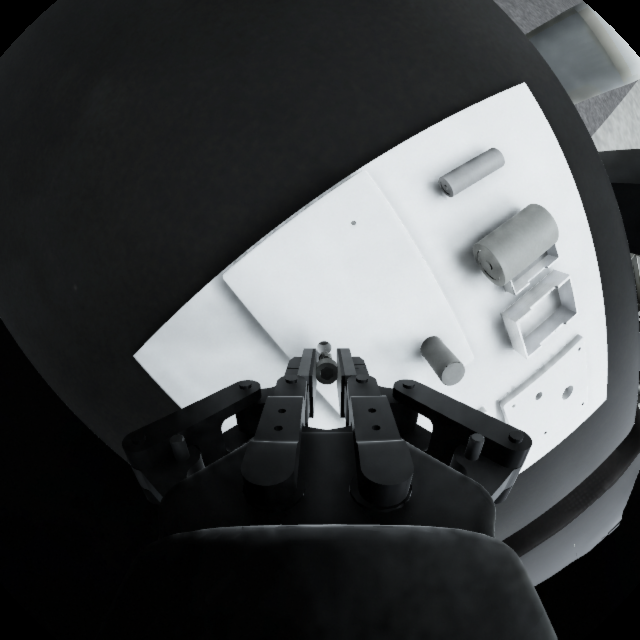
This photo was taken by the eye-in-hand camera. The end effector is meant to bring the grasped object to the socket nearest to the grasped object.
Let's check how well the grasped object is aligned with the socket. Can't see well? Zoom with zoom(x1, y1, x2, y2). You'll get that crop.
zoom(270, 300, 370, 400)
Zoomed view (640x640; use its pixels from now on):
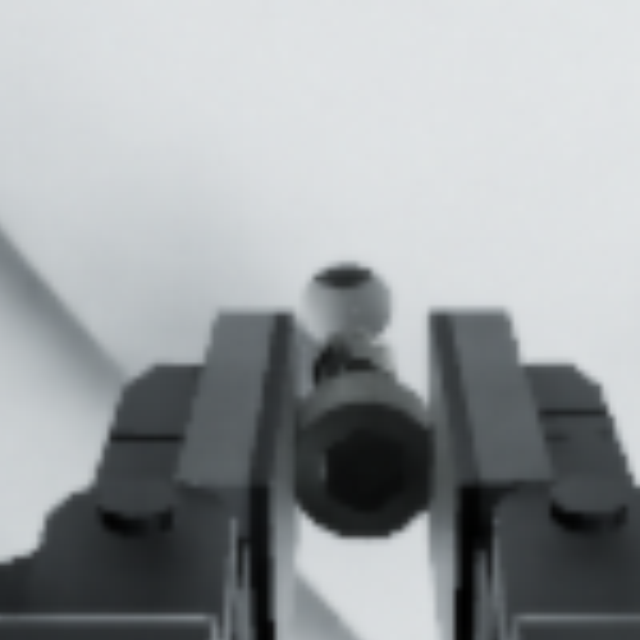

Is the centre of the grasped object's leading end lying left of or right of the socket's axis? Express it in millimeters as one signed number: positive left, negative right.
-0.4

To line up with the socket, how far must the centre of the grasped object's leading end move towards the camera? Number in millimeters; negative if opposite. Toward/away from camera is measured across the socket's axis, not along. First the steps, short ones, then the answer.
Leading end at (354, 367), socket at (345, 307)
Gap along the axis ≈ 4.2 mm
Pushed straight in, it lands at (352, 348)
Its miss has a component of 41.5 px away from the camera
Scale that way ≈ 9.0 px/mm
Offset = 41.5 / 9.0 = 4.6 mm
Answer: +4.6

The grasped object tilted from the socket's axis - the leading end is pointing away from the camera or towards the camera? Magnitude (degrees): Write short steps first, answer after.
If it were straight, the grasped object would be seen about 28° from end-on
It's seen about 18° from end-on
Its back end leans 28 - 18 = 10° towards the camera, so its leading end points away from the camera
Answer: 10° away
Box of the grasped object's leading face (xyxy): [312, 327, 395, 406]
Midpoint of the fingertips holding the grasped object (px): (363, 446)
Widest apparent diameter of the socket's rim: 91 px
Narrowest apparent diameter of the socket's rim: 81 px
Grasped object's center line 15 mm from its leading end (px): (359, 419)
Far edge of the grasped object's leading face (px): (357, 407)
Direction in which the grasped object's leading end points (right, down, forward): [-0.01, -0.18, 0.98]
